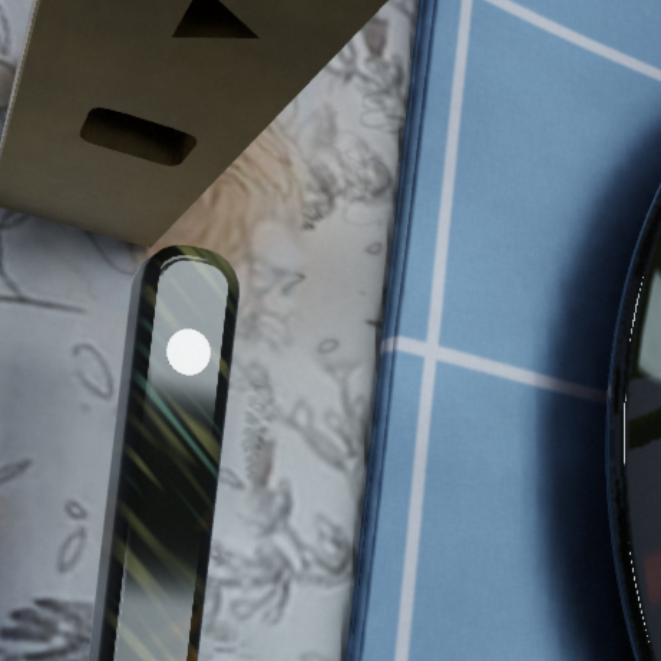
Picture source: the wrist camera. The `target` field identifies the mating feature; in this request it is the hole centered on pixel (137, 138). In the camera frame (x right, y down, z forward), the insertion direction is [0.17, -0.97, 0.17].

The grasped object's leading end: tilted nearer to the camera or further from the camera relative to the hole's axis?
Nearer
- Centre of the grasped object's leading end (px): (189, 251)

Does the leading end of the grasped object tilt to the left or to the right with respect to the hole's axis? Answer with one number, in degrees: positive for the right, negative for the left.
-3

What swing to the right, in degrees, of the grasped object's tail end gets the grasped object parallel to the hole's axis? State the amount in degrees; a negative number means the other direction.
-3
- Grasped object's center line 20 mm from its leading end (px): (170, 412)

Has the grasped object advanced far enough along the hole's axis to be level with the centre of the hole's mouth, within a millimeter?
No
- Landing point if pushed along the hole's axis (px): (210, 126)

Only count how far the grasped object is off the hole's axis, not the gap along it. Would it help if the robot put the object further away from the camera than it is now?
Yes

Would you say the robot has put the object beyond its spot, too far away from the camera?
No
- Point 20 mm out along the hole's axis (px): (111, 279)
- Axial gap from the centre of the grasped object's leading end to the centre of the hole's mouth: 16.8 mm
